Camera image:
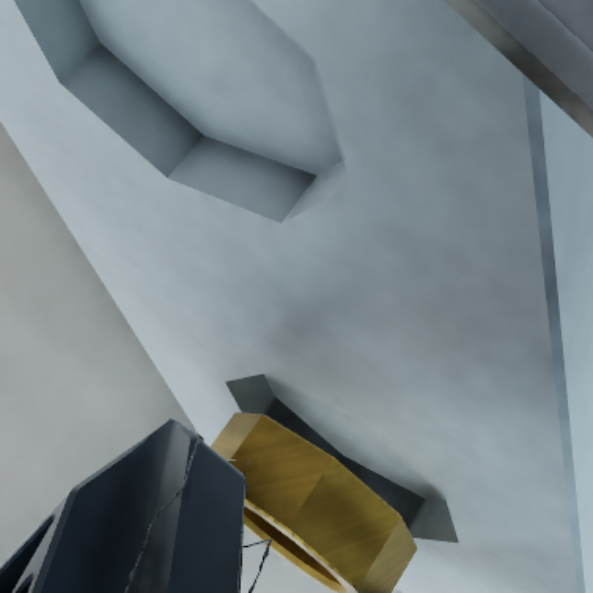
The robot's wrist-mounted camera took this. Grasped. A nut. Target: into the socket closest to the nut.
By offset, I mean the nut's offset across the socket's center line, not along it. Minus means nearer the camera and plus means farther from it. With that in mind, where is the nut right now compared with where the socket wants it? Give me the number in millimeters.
+5 mm

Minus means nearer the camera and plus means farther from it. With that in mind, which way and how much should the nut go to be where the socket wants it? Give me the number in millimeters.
-5 mm

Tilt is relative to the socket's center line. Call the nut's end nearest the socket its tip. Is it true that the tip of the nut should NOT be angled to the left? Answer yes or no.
no

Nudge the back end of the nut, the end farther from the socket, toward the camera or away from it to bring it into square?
Toward the camera
